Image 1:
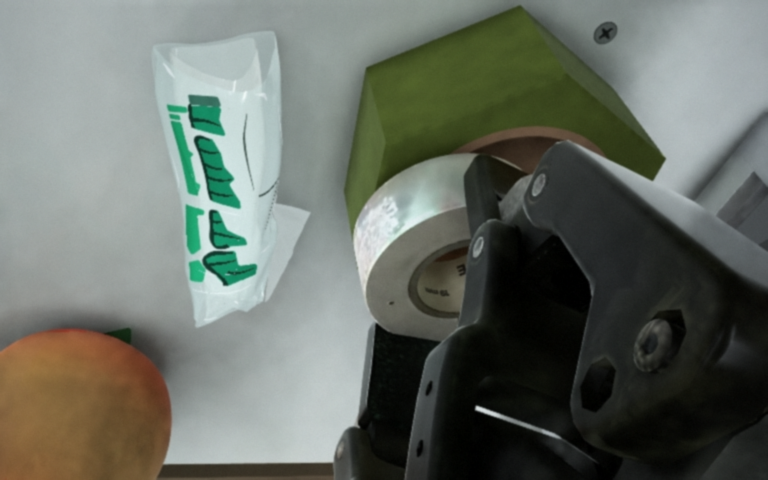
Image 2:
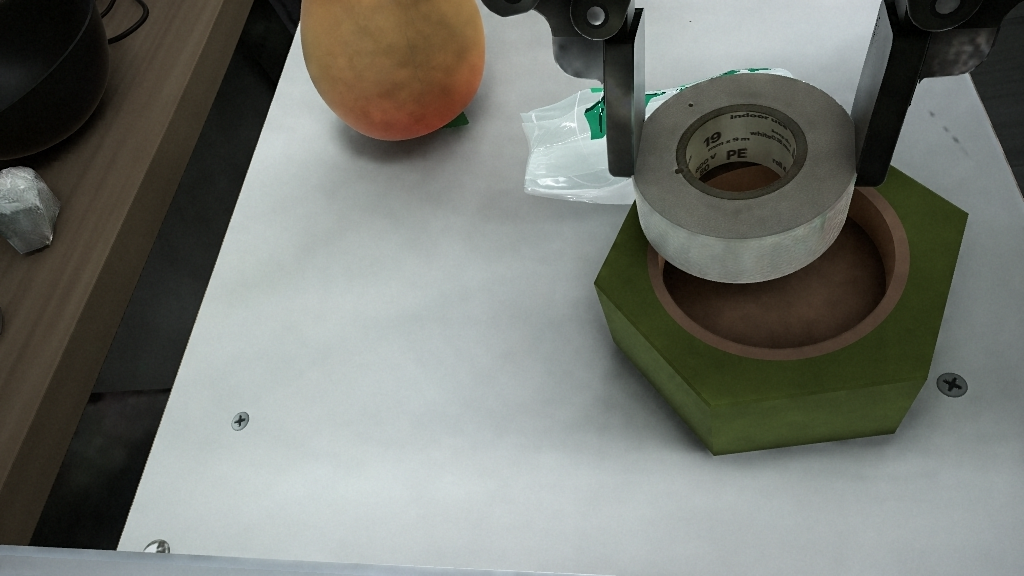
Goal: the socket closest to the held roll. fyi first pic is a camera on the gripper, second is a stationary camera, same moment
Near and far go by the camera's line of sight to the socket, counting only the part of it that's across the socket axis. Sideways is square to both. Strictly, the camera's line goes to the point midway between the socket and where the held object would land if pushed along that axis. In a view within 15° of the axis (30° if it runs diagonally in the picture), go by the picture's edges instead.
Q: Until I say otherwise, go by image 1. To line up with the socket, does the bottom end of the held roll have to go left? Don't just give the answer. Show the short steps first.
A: Leading end at (447,229), socket at (507,217)
Gap along the axis ≈ 1.1 mm
Pushed straight in, it lands at (446,226)
Its miss has a component of 60.3 px left
Scale that way ≈ 3.5 px/mm
Offset = 60.3 / 3.5 = 17.2 mm
Answer: No
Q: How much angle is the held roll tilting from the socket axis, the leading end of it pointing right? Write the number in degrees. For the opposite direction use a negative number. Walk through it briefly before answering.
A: Leading end at (447,229)
10 mm back along its center line: (456,254)
If it were straight, that would be at (455,254)
The difference has a component of 0.7 px right
At about 3.64 px/mm, that's 0.7 / 3.64 = 0.2 mm
Its back end leans asin(0.2 / 10) = 1° that way, so its leading end points left
Answer: -1
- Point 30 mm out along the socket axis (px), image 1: (541,296)
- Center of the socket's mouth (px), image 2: (770,249)
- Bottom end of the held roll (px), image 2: (738,198)
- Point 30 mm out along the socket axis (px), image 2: (776,174)
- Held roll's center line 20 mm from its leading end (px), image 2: (739,149)
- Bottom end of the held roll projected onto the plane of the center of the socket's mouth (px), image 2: (738,200)
